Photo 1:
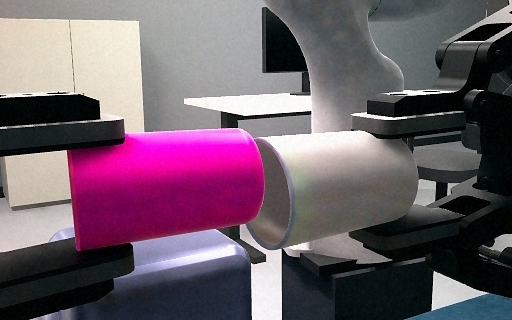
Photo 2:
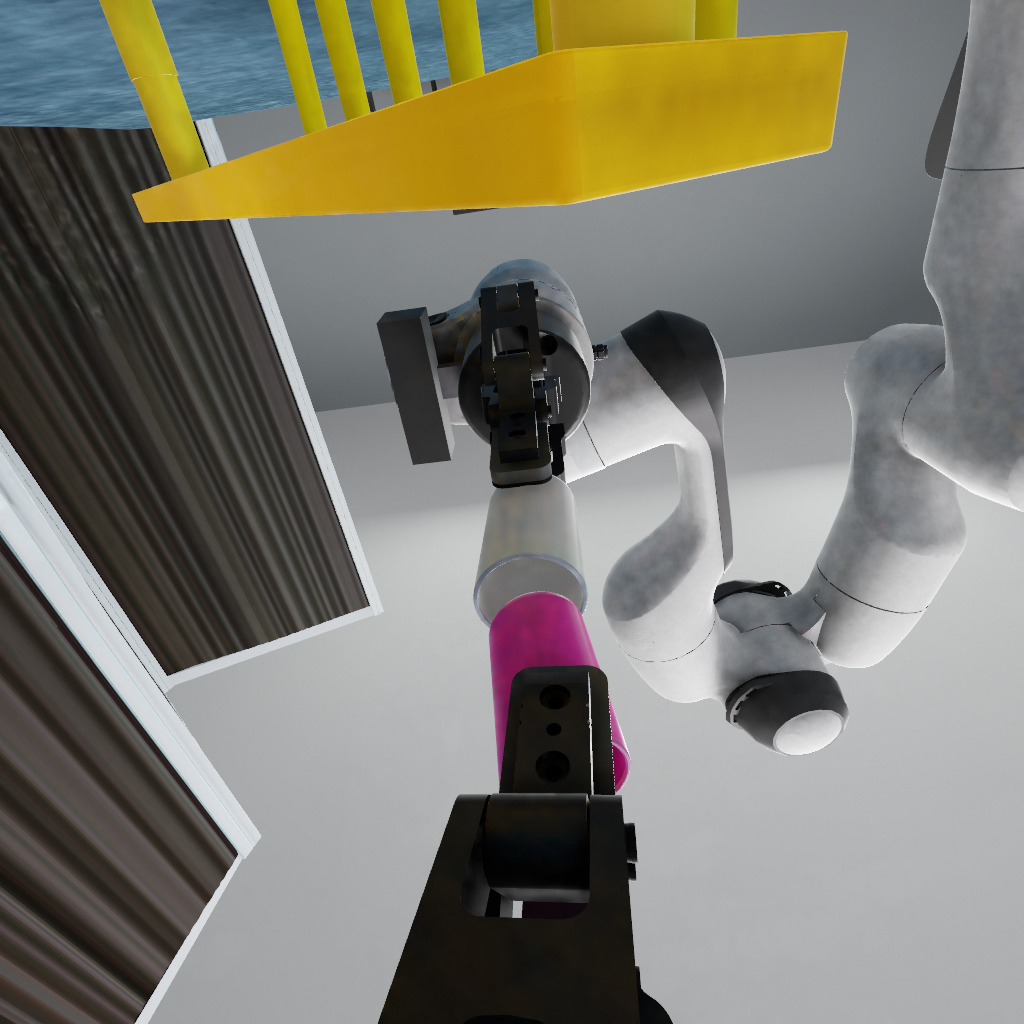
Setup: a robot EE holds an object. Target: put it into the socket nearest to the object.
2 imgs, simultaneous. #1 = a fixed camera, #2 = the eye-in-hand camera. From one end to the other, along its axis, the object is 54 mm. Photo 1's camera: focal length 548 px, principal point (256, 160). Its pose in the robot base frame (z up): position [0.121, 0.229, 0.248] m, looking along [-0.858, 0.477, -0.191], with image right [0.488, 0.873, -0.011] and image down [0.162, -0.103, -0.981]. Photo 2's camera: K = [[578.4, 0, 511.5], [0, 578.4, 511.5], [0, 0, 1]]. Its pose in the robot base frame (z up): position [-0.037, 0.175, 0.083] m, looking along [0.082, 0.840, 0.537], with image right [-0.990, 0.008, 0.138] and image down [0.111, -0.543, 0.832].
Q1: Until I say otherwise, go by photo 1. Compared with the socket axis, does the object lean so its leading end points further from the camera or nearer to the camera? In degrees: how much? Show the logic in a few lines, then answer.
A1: If it were straight, the object would be seen about 62° from end-on
It's seen about 71° from end-on
Its back end leans 71 - 62 = 9° further from the camera, so its leading end points nearer to the camera
=> nearer, 9°

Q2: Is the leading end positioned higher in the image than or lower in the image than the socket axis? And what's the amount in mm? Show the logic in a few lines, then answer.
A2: Leading end at (251, 174), socket at (261, 194)
Gap along the axis ≈ 3.2 mm
Pushed straight in, it lands at (260, 173)
Its miss has a component of 20.6 px toward the top of the picture
Scale that way ≈ 3.17 px/mm
Offset = 20.6 / 3.17 = 6.5 mm
=> higher, 6.5 mm

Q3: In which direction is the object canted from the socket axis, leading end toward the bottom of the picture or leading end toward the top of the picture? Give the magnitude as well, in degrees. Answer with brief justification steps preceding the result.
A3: Leading end at (251, 174)
50 mm back along its center line: (85, 192)
If it were straight, that would be at (89, 197)
The difference has a component of 6.5 px toward the top of the picture
At about 3.63 px/mm, that's 6.5 / 3.63 = 1.8 mm
Its back end leans asin(1.8 / 50) = 2° that way, so its leading end points toward the bottom of the picture
=> down, 2°

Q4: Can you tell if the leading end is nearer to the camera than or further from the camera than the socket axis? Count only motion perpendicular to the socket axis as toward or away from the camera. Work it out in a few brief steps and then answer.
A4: Photo 1: leading end at (251, 174), socket at (261, 194)
Photo 2: leading end at (534, 622), socket at (530, 600)
Let g be the gap along the axis, d the offset away from photo 1's camera, and s the offset downward in photo 1
s ≈ -6.5 mm
In photo 1 it looks 2.1 mm out along the axis: 0.88 g + 0.48 d + 0.01 s = 2.1
In photo 2 it looks 1.0 mm across the axis (right is positive): 0.93 d - 0.37 s = 1.0
Solving: g = 3.3 mm, d = -1.5 mm
=> nearer

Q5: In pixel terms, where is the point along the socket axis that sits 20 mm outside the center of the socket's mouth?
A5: (203, 203)

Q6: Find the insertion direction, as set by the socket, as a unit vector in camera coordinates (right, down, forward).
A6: [0.87, -0.11, 0.48]

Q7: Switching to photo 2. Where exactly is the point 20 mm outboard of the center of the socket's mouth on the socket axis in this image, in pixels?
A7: (531, 647)

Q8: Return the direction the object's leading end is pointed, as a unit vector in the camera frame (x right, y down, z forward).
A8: [-0.15, -0.51, 0.85]

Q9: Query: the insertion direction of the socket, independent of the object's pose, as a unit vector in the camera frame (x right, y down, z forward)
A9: [0.01, -0.54, 0.84]

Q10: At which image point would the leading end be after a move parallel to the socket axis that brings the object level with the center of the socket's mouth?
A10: (534, 615)

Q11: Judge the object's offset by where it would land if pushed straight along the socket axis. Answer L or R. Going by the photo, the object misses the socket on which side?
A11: R

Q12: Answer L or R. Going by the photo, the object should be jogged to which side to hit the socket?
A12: L
